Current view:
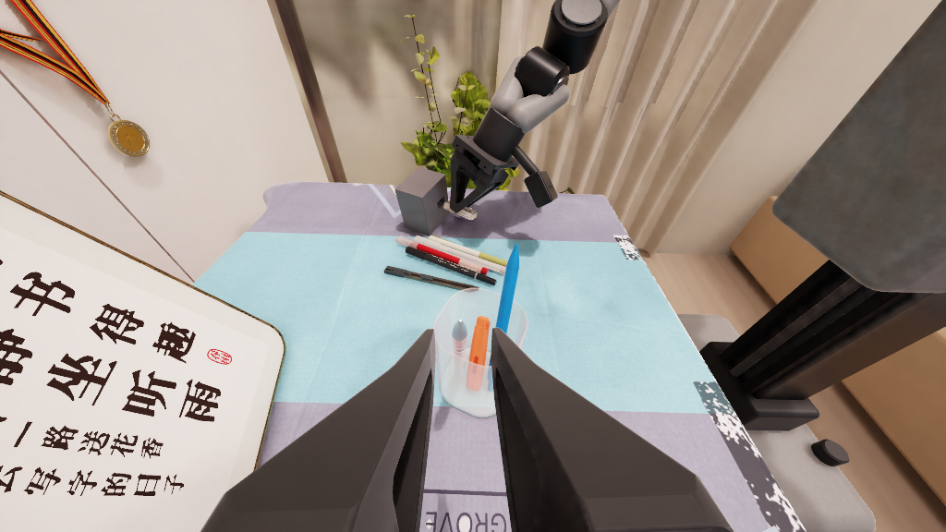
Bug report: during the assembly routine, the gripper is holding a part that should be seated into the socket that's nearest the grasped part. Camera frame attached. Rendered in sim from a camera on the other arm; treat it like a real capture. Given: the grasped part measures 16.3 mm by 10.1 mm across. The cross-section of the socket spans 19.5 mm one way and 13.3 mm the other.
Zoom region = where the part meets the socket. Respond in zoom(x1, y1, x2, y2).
zoom(390, 160, 490, 260)
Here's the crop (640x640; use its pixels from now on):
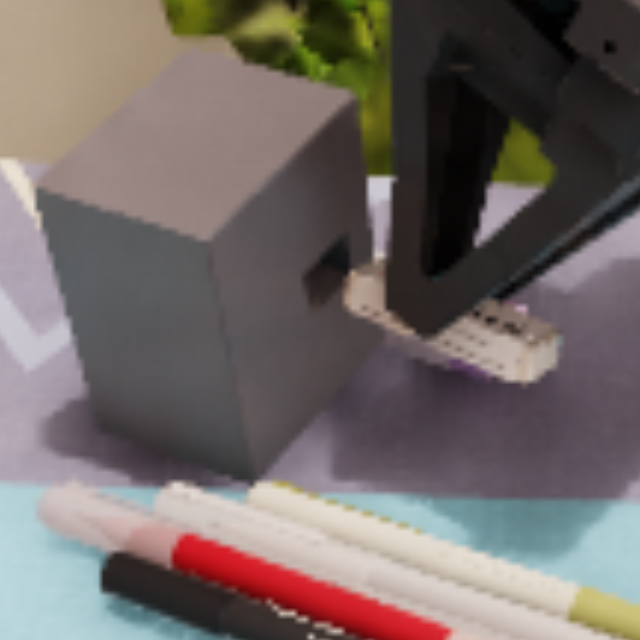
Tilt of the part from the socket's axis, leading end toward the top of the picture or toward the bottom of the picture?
Up
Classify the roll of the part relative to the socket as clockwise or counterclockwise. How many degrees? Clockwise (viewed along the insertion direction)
Unclear from this view: somewhere between 28 deg clockwise and 13 deg counterclockwise. I'd look again from closer, or from another side.
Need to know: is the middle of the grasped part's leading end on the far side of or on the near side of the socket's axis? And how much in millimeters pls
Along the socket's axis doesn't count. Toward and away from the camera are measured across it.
Hard to tell from this view: probably between 4.0 mm to the near side and 9.0 mm to the far side. A closer look or another angle would help.
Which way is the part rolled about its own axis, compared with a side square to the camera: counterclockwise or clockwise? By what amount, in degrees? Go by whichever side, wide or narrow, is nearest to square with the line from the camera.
Can't tell exactly from this view: somewhere between 2 deg counterclockwise and 43 deg counterclockwise. A closer look or another angle would help.
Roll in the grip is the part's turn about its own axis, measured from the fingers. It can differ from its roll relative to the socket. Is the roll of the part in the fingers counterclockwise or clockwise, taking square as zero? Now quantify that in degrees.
Unclear from this view: somewhere between 1 deg clockwise and 40 deg counterclockwise. A closer look or another angle would help.
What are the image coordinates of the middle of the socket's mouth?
x=328, y=275
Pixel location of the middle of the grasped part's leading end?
x=363, y=280
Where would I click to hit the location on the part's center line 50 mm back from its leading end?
x=541, y=357
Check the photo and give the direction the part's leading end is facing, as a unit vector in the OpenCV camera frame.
[-0.86, -0.42, 0.29]
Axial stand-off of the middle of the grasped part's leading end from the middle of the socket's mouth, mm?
9.9 mm
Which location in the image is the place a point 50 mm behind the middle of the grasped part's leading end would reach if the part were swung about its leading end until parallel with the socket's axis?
x=547, y=337
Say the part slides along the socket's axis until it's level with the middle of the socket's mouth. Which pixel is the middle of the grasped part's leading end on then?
x=328, y=269
